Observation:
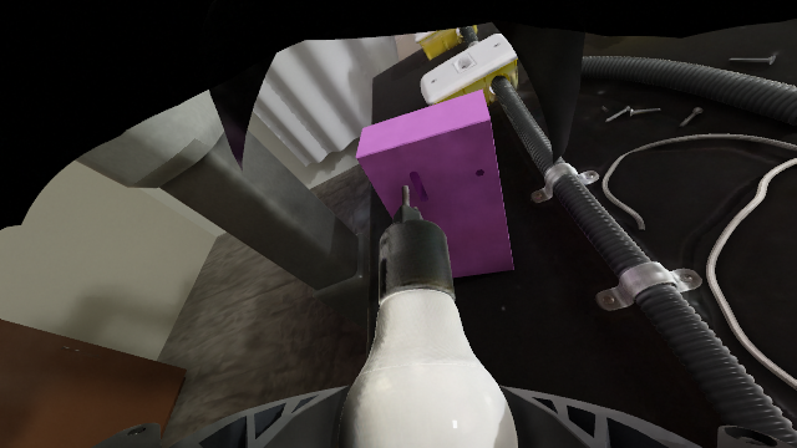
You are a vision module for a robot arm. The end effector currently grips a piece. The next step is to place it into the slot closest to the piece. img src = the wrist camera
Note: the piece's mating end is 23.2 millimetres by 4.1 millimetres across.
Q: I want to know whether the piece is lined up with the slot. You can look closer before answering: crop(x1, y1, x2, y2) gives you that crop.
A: crop(290, 150, 540, 400)
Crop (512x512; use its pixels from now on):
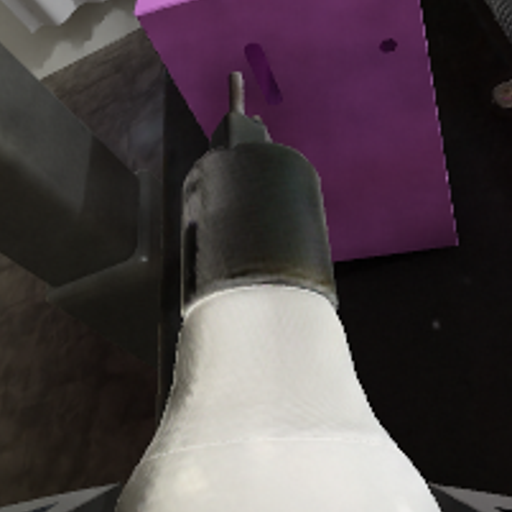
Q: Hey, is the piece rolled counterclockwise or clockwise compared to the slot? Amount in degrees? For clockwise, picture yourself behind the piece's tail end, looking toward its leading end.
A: clockwise, 2°
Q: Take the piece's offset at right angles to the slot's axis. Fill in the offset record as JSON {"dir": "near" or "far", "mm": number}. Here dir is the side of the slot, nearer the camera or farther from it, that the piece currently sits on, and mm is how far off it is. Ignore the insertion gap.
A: {"dir": "far", "mm": 5}
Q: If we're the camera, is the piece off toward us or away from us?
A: away from us
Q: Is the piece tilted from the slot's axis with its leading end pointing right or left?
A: left
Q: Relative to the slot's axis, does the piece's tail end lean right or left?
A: right
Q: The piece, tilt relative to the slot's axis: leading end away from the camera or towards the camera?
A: towards
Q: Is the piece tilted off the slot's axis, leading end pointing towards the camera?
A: yes
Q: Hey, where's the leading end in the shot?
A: x=245, y=98
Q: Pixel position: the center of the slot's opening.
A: x=264, y=75
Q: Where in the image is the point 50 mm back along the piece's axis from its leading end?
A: x=257, y=260
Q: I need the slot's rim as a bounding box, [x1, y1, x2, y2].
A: [244, 42, 282, 105]
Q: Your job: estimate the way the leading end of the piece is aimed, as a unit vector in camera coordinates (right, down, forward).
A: [-0.03, -0.79, 0.61]
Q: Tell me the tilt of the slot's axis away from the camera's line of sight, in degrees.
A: 43°
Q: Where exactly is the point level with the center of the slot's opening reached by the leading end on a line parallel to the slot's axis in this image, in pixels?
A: x=245, y=89
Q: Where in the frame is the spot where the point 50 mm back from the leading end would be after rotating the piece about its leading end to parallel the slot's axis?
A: x=238, y=256
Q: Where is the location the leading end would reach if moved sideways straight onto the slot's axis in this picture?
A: x=263, y=84
